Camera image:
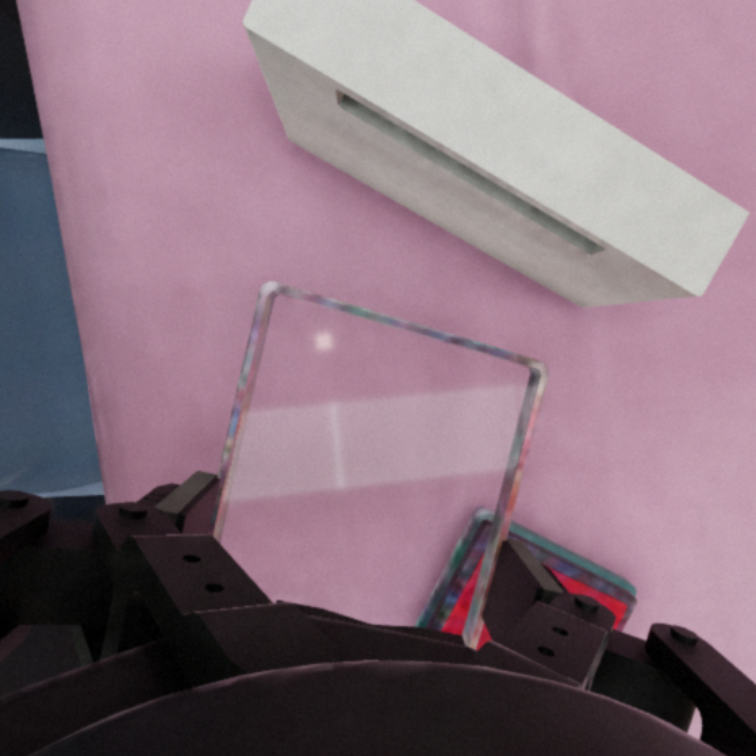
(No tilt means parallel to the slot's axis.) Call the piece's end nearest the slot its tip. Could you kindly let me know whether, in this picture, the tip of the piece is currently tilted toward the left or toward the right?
The tip is tilted toward the left.
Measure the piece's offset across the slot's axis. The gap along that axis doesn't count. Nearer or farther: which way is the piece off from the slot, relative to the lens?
Nearer
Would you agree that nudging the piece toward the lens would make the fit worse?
Yes
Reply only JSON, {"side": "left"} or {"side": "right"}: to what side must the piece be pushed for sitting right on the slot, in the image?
{"side": "left"}
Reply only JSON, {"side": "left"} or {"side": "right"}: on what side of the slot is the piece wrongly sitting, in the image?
{"side": "right"}
